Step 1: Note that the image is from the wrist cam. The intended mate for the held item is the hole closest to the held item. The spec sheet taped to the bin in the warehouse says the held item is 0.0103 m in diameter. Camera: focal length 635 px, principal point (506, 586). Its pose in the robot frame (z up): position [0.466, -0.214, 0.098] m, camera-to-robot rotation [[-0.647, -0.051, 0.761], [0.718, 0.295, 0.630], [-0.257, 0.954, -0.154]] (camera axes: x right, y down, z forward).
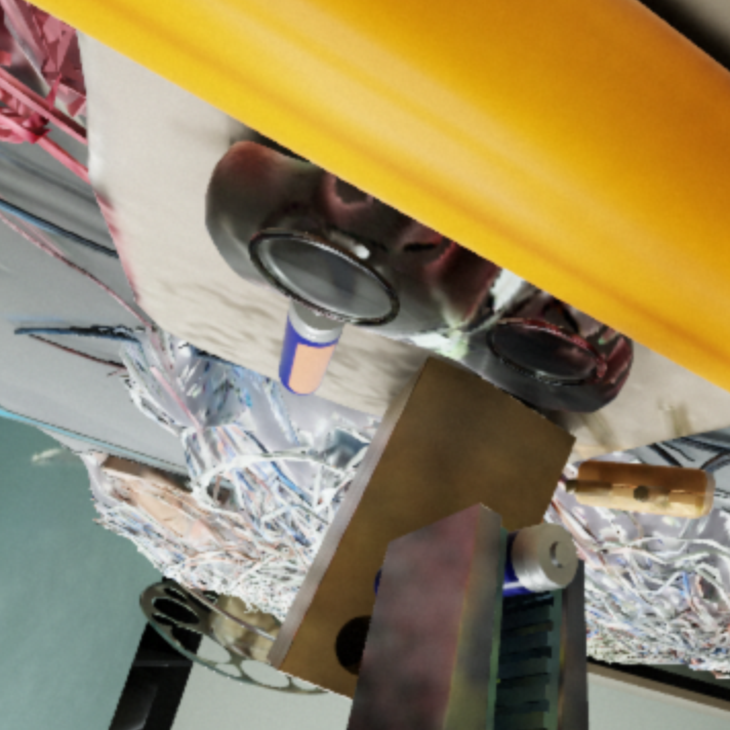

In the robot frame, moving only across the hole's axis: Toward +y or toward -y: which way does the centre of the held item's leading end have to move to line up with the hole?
-y
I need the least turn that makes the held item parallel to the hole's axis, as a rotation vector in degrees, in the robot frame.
[-3, 10, 19]
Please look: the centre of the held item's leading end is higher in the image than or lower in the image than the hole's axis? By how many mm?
higher, 12 mm
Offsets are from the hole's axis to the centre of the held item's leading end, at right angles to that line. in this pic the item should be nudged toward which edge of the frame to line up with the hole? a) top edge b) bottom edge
b
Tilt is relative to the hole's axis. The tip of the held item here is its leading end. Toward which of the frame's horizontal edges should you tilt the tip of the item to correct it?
Toward the top edge
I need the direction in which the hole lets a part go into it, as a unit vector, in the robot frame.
[0.95, 0.30, 0.00]
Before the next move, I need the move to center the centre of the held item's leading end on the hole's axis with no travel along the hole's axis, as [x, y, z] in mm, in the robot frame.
[0.2, -0.7, 12.7]
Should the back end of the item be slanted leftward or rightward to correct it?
It should be slanted leftward.
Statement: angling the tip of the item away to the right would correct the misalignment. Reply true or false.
true
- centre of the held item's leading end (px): (394, 587)
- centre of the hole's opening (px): (366, 646)
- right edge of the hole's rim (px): (396, 645)
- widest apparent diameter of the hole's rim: 62 px
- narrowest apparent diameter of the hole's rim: 60 px
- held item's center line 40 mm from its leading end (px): (541, 557)
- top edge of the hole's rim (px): (366, 615)
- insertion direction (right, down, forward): [-0.40, 0.04, 0.92]
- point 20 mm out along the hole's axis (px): (388, 651)
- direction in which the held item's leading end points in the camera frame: [-0.70, 0.12, 0.71]
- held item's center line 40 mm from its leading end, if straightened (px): (461, 576)
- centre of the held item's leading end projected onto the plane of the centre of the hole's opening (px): (387, 588)
